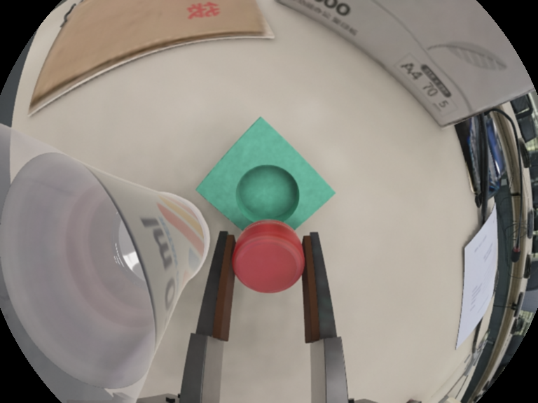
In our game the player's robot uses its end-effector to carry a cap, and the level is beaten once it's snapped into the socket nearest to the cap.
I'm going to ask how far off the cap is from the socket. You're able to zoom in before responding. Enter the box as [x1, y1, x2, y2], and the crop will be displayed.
[160, 150, 350, 340]
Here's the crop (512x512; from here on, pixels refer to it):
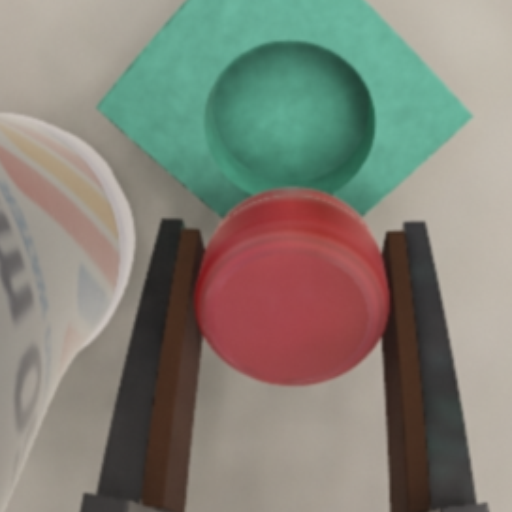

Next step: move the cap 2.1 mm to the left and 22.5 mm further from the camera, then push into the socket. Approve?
No. That move goes the wrong way. Tilt the cap's rear end 5° further from the camera, pivoting on its leading end. Shift the cap 2.1 mm to the left and 22.5 mm nearer to the camera. Then push it straight in.

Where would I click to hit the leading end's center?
[293, 266]

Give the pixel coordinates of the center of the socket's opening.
[289, 126]

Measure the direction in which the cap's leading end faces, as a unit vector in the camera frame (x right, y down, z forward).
[0.02, -0.26, 0.97]

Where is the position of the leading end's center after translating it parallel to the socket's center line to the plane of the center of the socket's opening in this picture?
[294, 228]
